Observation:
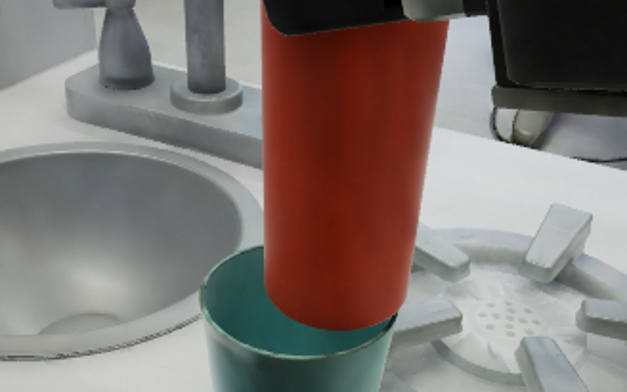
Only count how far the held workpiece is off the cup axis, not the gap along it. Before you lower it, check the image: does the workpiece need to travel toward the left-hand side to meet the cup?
Yes
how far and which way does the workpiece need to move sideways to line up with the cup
8 mm left
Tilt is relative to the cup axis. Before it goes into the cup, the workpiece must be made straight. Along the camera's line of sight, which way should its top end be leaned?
Away from the camera
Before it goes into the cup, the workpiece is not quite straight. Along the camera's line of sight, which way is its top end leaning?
Toward the camera
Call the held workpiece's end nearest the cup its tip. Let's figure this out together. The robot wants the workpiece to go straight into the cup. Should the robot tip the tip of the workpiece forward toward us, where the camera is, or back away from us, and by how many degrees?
Forward toward us, 4 degrees.
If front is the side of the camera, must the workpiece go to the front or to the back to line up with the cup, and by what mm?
To the front, 2 mm.
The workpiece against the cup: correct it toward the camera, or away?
toward the camera
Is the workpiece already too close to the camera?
No
